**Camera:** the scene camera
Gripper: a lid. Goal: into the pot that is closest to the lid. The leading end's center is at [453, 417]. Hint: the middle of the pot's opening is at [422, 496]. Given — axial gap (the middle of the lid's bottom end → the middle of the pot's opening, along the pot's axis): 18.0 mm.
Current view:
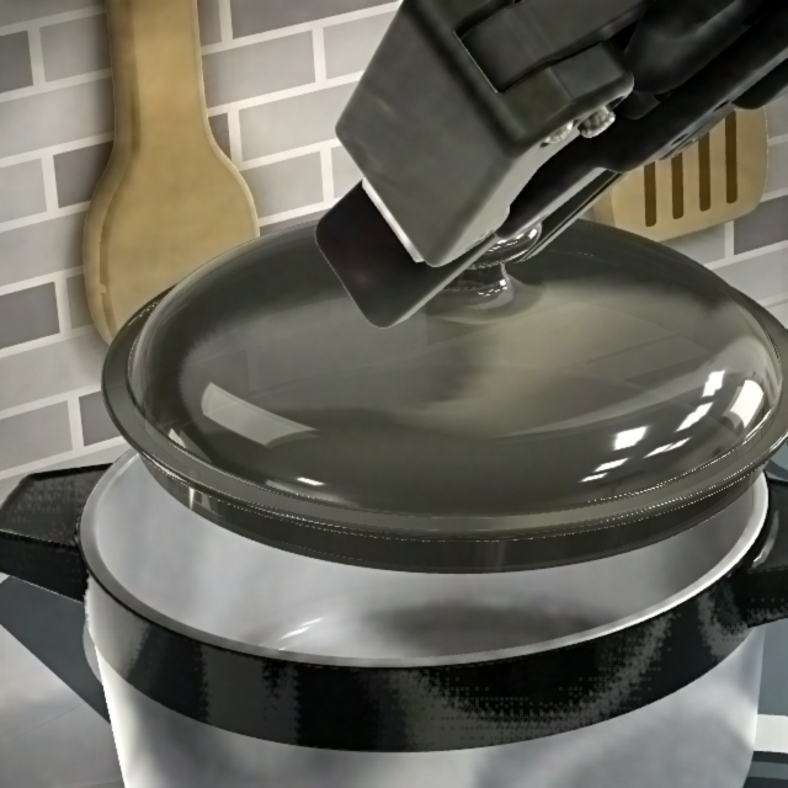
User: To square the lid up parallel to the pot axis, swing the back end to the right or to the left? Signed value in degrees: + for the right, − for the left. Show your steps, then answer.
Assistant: Leading end at [453, 417]
20 mm back along its center line: [454, 313]
If it were straight, that would be at [447, 312]
The difference has a component of 6.6 px to the right
At about 5.79 px/mm, that's 6.6 / 5.79 = 1.1 mm
Its back end leans asin(1.1 / 20) = 3° that way, so its leading end points to the left
Answer: -3

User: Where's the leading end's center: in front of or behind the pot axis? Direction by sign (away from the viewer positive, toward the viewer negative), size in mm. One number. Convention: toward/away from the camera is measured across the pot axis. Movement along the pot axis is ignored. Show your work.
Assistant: Leading end at [453, 417], pot at [422, 496]
Gap along the axis ≈ 18.0 mm
Pushed straight in, it lands at [458, 509]
Its miss has a component of 14.6 px toward the viewer
Scale that way ≈ 2.45 px/mm
Offset = 14.6 / 2.45 = 6.0 mm
Answer: -6.0

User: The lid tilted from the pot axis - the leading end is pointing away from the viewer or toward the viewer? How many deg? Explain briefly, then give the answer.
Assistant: If it were straight, the lid would be seen about 66° from end-on
It's seen about 63° from end-on
Its back end leans 66 - 63 = 3° toward the viewer, so its leading end points away from the viewer
Answer: 3° away
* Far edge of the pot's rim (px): [416, 366]
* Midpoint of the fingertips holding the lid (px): [418, 247]
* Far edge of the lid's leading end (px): [445, 284]
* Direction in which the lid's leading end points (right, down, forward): [0.00, 0.90, 0.45]
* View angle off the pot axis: 64°
